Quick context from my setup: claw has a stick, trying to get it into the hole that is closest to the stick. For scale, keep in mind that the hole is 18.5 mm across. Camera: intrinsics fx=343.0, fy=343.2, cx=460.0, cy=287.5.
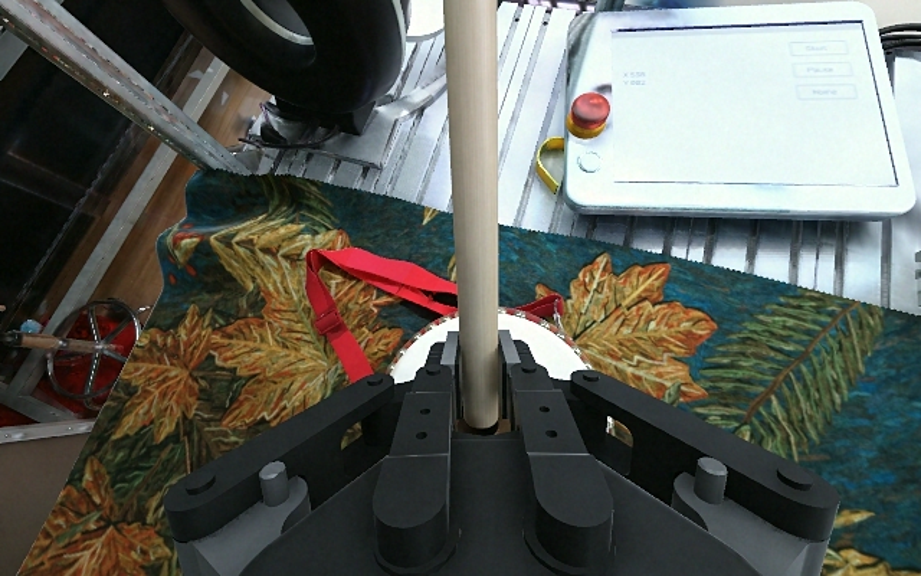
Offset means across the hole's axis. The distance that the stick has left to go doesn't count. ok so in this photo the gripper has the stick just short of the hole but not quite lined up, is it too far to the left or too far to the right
too far to the right
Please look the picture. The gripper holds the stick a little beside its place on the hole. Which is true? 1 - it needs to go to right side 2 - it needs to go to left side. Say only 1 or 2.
2
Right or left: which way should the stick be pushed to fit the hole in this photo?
It should be pushed to the left.
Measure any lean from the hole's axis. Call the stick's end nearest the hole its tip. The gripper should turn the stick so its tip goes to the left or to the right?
So the tip goes to the right.
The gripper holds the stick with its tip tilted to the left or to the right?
The tip is tilted to the left.
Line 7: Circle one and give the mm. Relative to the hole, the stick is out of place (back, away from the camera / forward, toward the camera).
Back, away from the camera, 2.1 mm
